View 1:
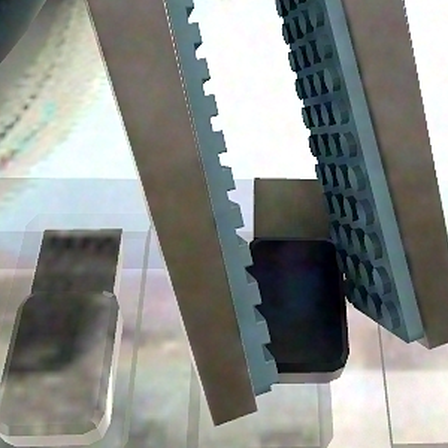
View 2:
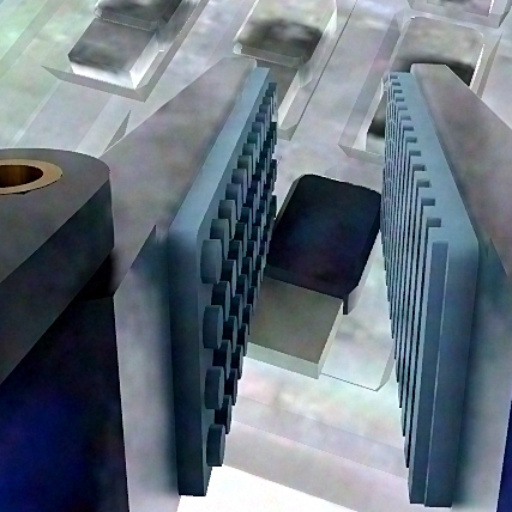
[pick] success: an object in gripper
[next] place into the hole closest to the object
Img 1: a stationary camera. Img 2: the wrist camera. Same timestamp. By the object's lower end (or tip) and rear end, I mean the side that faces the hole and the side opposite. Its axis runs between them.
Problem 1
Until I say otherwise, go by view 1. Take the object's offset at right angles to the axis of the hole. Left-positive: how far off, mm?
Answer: -3.7 mm
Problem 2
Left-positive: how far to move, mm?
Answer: 3.7 mm
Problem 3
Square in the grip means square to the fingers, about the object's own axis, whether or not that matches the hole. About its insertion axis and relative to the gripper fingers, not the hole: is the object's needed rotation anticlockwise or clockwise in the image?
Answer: anticlockwise
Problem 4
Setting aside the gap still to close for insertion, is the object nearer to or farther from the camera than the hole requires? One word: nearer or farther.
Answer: farther
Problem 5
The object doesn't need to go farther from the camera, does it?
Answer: No, it doesn't.
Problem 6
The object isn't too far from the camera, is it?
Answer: Yes, it is.
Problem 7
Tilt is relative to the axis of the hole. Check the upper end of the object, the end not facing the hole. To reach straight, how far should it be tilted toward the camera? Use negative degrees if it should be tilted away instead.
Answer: -2°
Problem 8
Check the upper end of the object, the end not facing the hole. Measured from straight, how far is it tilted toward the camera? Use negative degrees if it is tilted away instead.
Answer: 2°
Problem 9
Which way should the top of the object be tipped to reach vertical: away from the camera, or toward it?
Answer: away
